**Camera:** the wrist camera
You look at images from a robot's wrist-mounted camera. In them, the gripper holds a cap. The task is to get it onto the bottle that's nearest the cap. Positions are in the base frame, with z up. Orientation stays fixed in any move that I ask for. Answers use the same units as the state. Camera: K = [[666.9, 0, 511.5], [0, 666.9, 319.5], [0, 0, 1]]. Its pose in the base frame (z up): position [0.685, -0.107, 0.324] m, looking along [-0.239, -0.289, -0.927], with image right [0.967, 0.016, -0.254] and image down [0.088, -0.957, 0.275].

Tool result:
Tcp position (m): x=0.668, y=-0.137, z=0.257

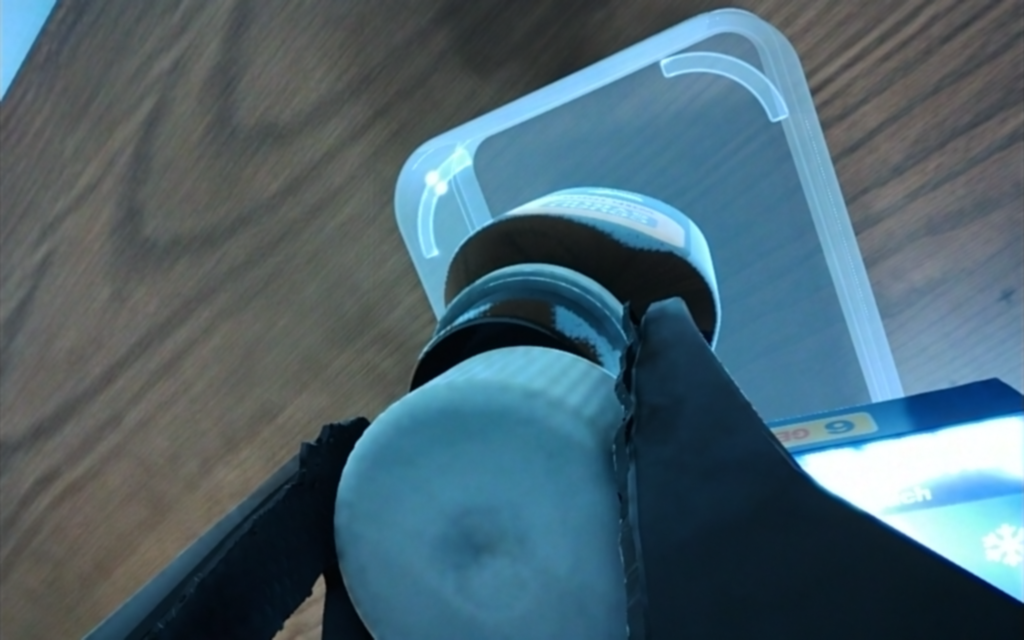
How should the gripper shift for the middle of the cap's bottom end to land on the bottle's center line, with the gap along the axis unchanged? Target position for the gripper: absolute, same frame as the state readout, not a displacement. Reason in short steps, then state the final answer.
Now at x=0.668, y=-0.137, z=0.257
Move by x=-0.005, y=0.004, z=0.000
x: 0.668 - 0.005 = 0.663
y: -0.137 + 0.004 = -0.133
z: 0.257 + 0.000 = 0.257
So: x=0.663, y=-0.133, z=0.257
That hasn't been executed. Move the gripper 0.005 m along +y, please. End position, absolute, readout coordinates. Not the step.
x=0.668, y=-0.132, z=0.257
